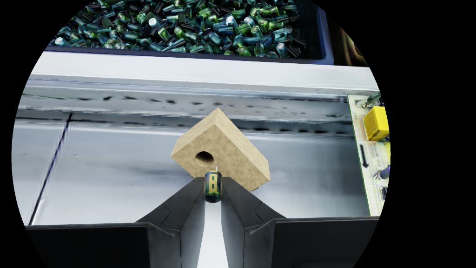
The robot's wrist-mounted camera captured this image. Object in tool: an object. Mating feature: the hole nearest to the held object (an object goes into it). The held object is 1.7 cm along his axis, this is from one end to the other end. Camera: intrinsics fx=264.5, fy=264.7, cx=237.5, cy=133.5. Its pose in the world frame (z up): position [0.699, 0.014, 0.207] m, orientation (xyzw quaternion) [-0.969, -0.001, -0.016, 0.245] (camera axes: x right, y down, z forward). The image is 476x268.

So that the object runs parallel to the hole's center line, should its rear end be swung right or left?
Left
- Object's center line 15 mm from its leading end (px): (213, 193)
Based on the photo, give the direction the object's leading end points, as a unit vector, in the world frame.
[-0.04, 0.94, -0.35]
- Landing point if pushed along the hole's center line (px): (215, 159)
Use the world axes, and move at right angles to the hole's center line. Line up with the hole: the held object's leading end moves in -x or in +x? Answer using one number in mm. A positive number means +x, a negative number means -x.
-5.6
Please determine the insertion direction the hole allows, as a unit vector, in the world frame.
[0.05, 0.85, -0.53]
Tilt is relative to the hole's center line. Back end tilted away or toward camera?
away
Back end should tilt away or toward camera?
toward
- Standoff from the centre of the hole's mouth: 7.9 mm
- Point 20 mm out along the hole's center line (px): (198, 184)
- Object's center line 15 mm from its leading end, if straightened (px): (210, 189)
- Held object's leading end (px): (213, 169)
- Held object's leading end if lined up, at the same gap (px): (202, 168)
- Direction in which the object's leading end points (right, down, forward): [-0.06, -0.66, 0.75]
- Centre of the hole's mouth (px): (204, 159)
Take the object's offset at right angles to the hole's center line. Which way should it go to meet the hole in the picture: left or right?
Left
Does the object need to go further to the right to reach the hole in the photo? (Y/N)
N
